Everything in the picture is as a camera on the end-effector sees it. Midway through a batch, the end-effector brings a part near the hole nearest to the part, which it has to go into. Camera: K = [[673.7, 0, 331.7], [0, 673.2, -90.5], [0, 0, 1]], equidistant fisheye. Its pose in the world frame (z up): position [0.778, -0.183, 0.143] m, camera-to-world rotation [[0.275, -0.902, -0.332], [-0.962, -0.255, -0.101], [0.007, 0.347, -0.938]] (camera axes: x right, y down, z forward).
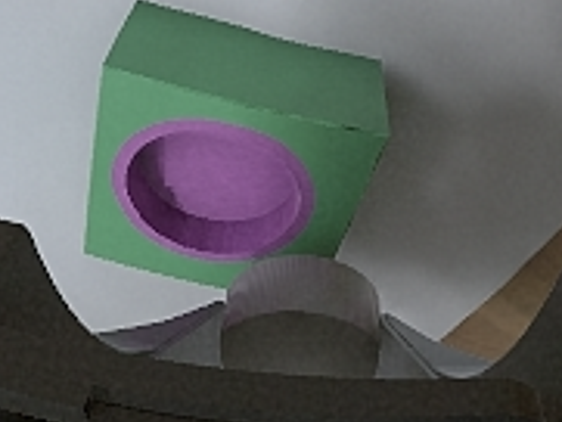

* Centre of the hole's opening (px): (211,197)
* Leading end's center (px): (306,306)
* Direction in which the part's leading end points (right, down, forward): [0.01, -0.26, 0.96]
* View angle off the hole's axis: 46 degrees
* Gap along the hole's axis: 9.2 mm
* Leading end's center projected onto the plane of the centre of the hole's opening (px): (307,277)
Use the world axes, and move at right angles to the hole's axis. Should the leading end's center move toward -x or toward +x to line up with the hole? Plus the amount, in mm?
+x, 22.3 mm
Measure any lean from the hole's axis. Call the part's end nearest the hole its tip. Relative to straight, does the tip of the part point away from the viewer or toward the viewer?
away
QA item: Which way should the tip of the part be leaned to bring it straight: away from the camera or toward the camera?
The tip should be leaned 5° toward the camera.
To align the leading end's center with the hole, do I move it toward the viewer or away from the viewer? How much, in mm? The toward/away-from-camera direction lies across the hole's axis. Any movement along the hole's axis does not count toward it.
Toward, 26.3 mm
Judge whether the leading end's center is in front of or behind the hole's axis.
Behind
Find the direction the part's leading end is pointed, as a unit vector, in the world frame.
[-0.08, -0.05, -1.00]
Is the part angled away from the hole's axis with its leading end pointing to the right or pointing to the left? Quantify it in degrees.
Right, 2 degrees
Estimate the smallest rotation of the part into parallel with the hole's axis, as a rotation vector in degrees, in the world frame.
[3, -5, 0]
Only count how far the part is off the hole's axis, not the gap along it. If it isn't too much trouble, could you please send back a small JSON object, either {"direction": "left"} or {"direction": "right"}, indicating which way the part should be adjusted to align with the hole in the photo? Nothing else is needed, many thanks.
{"direction": "left"}
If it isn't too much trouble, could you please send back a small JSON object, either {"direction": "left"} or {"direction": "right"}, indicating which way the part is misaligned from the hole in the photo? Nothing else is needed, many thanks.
{"direction": "right"}
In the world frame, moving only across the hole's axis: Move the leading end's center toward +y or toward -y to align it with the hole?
+y
